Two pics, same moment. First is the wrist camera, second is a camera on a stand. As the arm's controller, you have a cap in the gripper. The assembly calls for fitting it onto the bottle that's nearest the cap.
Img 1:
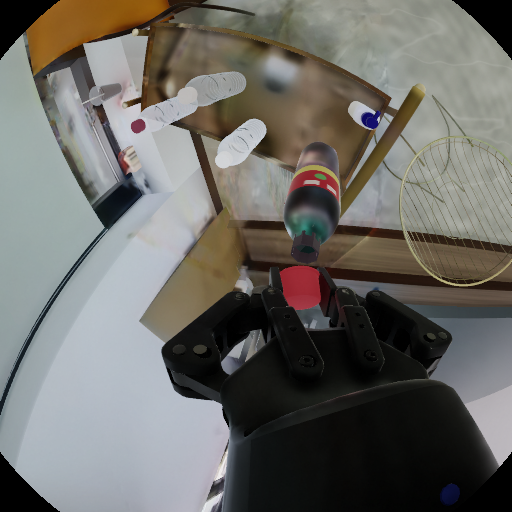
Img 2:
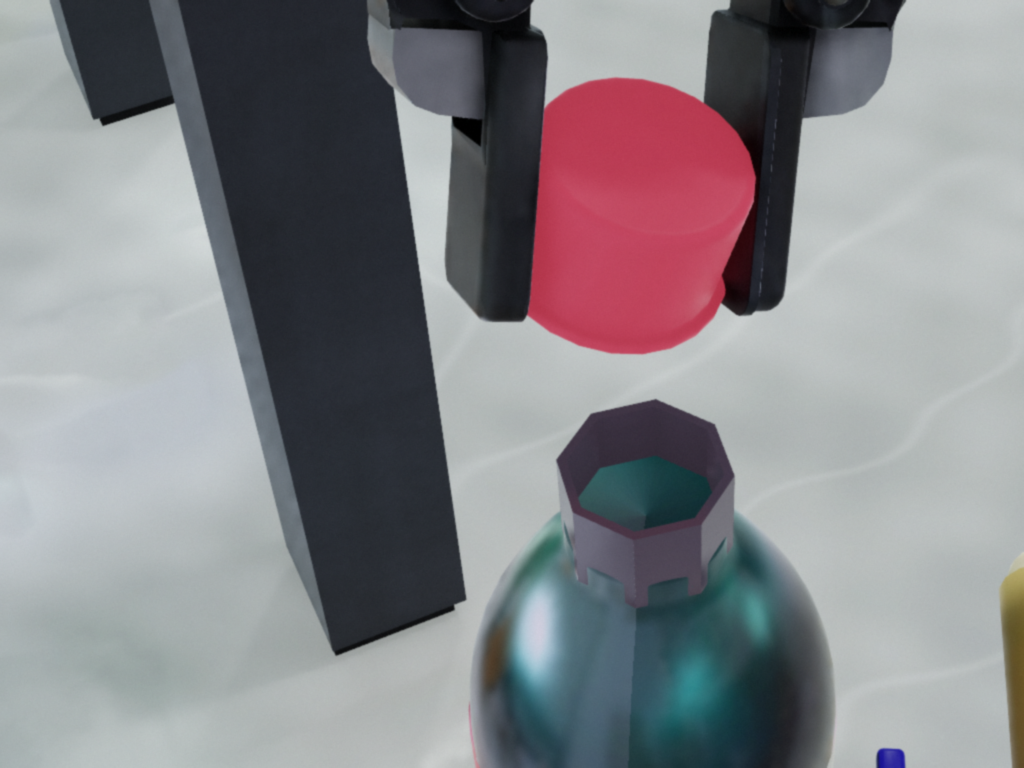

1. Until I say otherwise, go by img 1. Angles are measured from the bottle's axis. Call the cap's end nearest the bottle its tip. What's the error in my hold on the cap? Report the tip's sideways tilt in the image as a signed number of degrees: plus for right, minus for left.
-14°

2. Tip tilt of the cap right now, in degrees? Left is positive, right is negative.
+14°

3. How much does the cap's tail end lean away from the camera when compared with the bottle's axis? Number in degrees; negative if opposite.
7

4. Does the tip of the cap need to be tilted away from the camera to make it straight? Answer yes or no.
yes

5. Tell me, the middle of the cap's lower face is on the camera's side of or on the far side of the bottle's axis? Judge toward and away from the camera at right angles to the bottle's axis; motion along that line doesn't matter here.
Camera's side
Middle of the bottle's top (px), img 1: (304, 254)
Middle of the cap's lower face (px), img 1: (298, 277)
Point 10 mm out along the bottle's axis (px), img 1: (302, 262)
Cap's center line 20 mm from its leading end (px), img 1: (299, 301)
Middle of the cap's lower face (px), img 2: (607, 260)
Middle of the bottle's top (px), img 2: (643, 467)
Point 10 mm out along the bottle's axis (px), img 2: (643, 423)
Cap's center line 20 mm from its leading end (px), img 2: (644, 160)
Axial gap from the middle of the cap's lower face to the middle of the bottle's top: 33.7 mm
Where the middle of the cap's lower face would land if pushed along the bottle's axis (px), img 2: (613, 419)
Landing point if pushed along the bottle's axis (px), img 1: (304, 245)

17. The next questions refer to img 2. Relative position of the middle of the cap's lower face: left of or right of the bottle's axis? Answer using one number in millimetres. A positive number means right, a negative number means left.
-4.3
